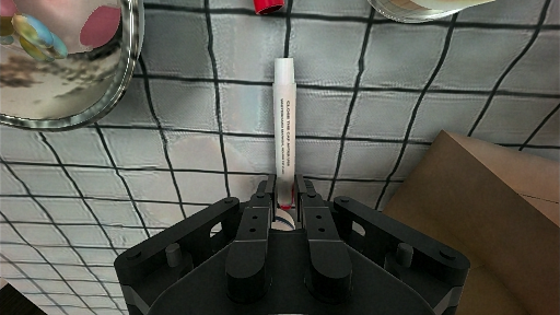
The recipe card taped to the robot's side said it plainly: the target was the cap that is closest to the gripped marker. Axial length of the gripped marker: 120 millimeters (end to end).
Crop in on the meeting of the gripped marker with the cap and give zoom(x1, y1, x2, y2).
zoom(200, 0, 380, 180)
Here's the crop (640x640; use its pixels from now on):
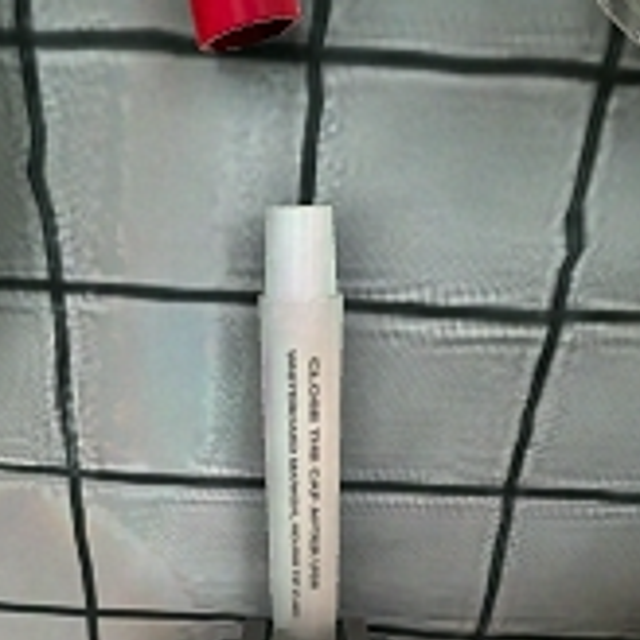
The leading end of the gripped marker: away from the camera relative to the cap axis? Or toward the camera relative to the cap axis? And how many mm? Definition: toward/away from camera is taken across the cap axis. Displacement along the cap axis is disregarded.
Can't tell exactly from this view: probably between 9.0 mm toward and 3.0 mm away. A closer look or another angle would help.
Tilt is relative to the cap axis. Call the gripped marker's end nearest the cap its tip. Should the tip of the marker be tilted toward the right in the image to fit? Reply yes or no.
no
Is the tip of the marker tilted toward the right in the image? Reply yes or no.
yes
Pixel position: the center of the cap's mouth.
(250, 34)
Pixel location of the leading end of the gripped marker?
(299, 206)
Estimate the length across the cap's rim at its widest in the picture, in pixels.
89
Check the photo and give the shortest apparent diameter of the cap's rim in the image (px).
18
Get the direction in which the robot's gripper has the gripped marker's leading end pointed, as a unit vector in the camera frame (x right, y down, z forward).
[-0.02, -0.87, -0.49]
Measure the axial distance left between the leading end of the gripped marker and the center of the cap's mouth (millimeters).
24.3
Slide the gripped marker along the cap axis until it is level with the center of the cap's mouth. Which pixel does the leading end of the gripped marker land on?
(264, 31)
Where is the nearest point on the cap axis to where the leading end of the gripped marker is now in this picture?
(286, 209)
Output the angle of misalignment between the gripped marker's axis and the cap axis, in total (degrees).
12
